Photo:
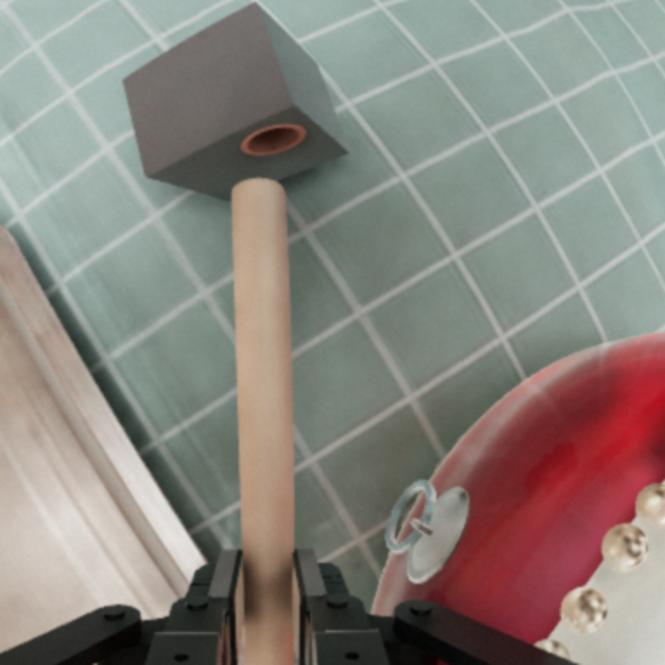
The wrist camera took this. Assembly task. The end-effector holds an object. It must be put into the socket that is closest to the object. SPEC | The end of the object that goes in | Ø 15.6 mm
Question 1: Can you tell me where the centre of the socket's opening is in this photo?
(273, 140)

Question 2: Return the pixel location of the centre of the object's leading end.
(257, 184)

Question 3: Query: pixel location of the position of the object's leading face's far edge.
(260, 192)

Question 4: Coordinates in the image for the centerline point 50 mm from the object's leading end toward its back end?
(264, 351)

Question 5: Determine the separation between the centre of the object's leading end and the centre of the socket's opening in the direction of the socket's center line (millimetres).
15.6 mm

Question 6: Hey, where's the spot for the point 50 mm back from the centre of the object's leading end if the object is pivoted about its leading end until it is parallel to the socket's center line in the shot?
(301, 346)

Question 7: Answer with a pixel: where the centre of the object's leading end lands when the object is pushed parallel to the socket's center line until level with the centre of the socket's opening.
(244, 139)

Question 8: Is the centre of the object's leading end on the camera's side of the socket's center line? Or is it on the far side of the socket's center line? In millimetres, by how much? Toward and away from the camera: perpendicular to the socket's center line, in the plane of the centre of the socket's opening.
camera's side, 6.2 mm

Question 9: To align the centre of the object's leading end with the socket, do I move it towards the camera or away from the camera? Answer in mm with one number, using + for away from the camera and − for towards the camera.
6.2

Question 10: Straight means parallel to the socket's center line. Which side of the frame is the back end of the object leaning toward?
Left
